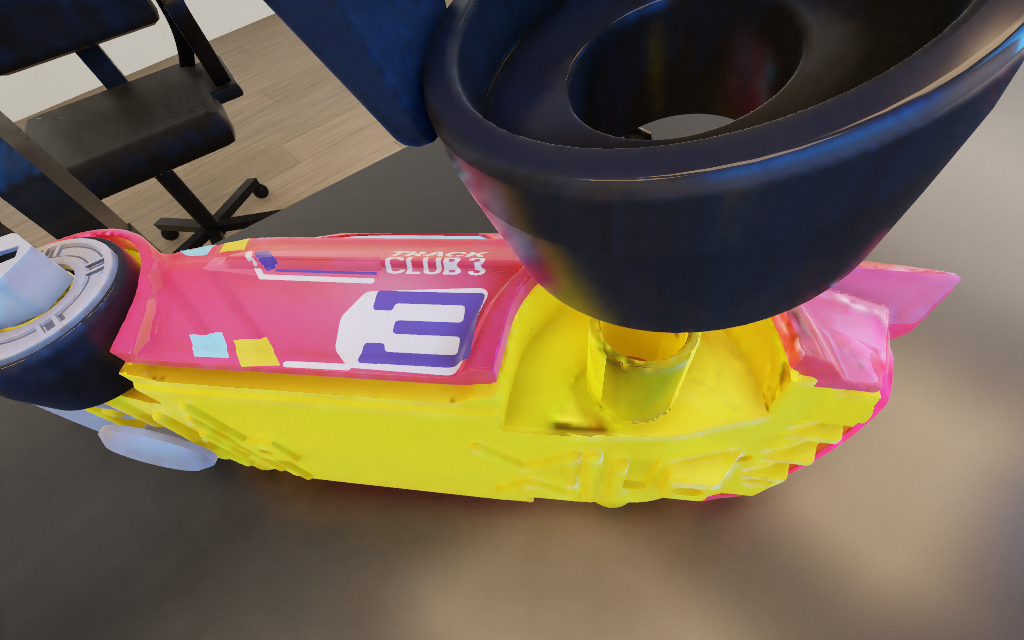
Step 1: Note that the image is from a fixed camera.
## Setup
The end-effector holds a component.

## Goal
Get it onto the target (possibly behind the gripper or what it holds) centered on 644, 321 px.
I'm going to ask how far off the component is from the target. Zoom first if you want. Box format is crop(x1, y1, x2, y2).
crop(330, 0, 930, 600)
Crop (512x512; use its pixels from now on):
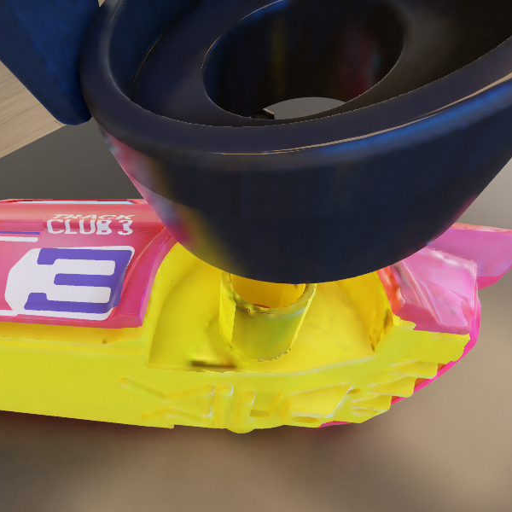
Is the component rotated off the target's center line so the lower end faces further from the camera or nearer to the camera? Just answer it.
Further
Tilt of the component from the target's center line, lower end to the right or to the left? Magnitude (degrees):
9° right
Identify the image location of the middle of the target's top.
[268, 274]
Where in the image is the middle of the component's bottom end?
[295, 150]
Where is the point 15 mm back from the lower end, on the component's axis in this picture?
[294, 53]
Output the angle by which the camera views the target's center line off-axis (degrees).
36
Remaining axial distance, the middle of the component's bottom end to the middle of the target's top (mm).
31.9 mm
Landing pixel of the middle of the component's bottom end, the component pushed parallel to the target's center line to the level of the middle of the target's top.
[268, 274]
